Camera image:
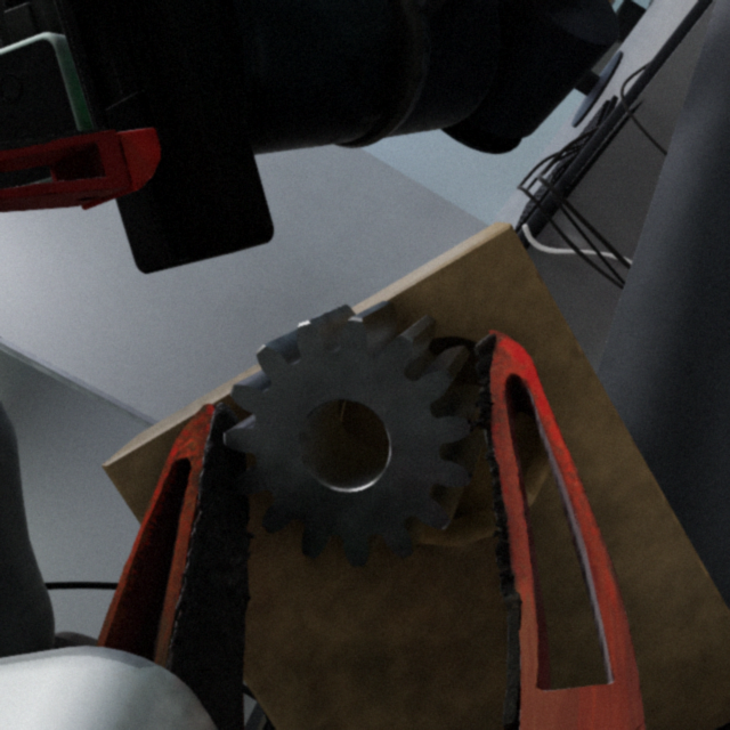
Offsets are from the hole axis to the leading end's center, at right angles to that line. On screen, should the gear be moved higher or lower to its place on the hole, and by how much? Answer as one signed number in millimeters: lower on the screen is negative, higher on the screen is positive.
-8 mm
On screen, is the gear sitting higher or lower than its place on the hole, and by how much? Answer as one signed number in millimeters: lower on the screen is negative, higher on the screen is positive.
+8 mm
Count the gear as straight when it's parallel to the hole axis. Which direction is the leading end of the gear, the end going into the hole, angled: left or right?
right
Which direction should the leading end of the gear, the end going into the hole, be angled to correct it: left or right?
left
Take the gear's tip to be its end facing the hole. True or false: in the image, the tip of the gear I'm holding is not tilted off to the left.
True
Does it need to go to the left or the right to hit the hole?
right
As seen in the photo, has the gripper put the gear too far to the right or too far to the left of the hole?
It has put it too far to the left.
